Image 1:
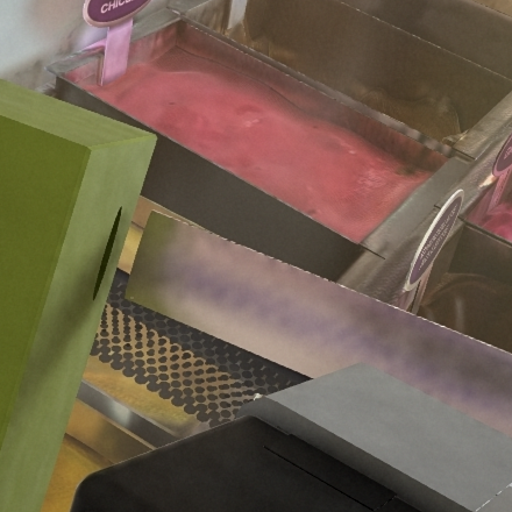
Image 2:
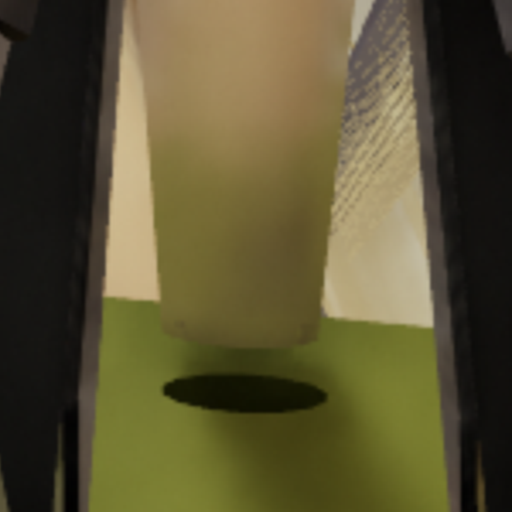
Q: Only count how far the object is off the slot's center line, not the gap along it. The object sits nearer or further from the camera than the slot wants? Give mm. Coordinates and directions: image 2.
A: Further, 4.5 mm.
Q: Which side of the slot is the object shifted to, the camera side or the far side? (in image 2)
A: The far side, 4.5 mm.
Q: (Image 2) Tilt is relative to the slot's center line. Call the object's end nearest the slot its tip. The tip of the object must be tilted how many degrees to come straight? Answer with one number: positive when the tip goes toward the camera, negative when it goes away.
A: +5°
